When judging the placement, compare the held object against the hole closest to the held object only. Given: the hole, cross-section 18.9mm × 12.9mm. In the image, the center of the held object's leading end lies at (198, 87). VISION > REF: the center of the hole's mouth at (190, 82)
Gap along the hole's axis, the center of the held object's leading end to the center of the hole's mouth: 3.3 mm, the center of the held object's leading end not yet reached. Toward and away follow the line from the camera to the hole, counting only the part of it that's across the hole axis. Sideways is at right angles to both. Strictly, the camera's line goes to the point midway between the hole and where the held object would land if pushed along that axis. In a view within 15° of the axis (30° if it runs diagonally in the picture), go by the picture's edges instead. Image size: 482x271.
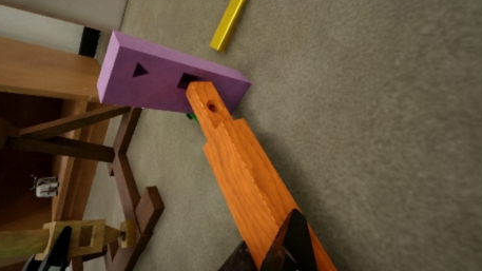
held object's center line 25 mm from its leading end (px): (211, 113)
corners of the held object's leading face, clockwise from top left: (190, 81), (211, 81), (205, 92), (185, 93)
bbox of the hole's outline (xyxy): [176, 72, 204, 91]
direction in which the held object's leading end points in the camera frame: [-0.40, -0.76, 0.52]
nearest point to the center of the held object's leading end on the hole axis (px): (192, 85)
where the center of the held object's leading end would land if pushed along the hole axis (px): (196, 84)
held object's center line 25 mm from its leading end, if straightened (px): (213, 107)
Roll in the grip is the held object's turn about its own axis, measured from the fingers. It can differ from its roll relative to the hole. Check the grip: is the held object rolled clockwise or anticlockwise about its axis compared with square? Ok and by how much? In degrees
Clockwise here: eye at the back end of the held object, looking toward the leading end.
8.2° anticlockwise
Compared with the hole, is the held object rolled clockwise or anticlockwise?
anticlockwise
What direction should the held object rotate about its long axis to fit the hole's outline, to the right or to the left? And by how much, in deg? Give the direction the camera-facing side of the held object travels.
12.1° right
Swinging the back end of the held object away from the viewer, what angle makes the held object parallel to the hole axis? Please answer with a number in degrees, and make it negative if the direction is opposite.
-9.2
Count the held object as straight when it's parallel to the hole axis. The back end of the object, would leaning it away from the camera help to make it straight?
No
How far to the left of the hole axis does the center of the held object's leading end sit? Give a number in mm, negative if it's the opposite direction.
-2.5
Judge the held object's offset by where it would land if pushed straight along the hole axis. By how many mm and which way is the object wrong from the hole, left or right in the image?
2.5 mm right
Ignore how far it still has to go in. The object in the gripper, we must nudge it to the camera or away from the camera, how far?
To the camera, 5.1 mm.
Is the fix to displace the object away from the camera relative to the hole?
No
